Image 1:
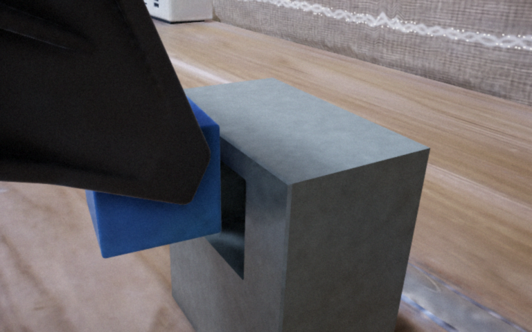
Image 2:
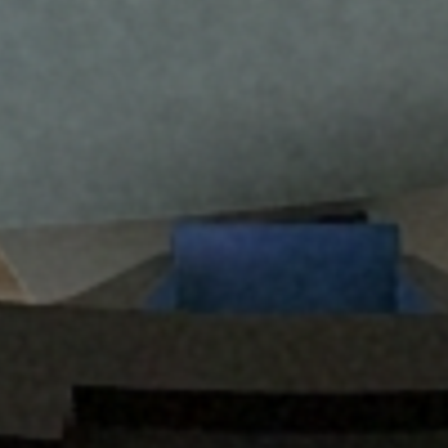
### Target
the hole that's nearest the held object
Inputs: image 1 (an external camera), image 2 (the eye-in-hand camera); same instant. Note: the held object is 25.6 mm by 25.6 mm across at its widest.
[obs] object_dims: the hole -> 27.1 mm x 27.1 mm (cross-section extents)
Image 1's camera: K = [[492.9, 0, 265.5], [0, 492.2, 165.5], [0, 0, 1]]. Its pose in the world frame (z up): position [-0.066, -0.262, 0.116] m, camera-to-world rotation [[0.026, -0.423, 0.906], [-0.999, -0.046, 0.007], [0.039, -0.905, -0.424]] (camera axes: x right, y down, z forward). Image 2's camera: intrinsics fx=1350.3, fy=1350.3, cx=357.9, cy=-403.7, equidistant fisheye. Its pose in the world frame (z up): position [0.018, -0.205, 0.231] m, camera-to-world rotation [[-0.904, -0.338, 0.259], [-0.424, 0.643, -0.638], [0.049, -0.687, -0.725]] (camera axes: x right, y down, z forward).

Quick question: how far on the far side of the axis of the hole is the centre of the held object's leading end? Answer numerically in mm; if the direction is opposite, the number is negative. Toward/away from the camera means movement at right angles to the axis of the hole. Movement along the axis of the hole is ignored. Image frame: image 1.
-7
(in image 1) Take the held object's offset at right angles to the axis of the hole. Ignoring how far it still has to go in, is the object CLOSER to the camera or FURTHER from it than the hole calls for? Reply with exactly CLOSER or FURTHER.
CLOSER
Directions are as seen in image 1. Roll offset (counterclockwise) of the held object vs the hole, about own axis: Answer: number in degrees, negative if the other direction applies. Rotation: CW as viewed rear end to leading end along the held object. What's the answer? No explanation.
1
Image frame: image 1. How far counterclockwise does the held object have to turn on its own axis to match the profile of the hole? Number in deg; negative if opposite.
-1
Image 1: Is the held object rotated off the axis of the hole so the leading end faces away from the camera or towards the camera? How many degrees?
6 deg towards
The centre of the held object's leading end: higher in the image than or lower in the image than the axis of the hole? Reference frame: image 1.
Higher
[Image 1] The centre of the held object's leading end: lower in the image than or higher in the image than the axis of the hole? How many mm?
12 mm higher
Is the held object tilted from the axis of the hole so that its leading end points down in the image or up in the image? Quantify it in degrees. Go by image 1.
3 deg down
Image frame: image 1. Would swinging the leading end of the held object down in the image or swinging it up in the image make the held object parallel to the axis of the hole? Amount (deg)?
3 deg up
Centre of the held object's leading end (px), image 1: x=202, y=159
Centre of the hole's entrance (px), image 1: x=217, y=207
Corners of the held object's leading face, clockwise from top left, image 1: x=183, y=91, x=220, y=124, x=222, y=233, x=188, y=185
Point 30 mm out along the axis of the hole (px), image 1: x=95, y=239
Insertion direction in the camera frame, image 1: [0.85, -0.20, 0.49]
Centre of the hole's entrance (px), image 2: x=280, y=249
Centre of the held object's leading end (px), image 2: x=287, y=250
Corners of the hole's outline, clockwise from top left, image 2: x=170, y=231, x=389, y=208, x=376, y=263, x=184, y=284
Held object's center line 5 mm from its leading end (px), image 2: x=287, y=289
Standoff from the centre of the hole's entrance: 4 mm
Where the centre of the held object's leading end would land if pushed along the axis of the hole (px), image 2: x=283, y=219
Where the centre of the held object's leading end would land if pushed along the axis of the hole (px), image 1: x=218, y=155
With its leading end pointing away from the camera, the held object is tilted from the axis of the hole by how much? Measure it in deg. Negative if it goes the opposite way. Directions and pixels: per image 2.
0
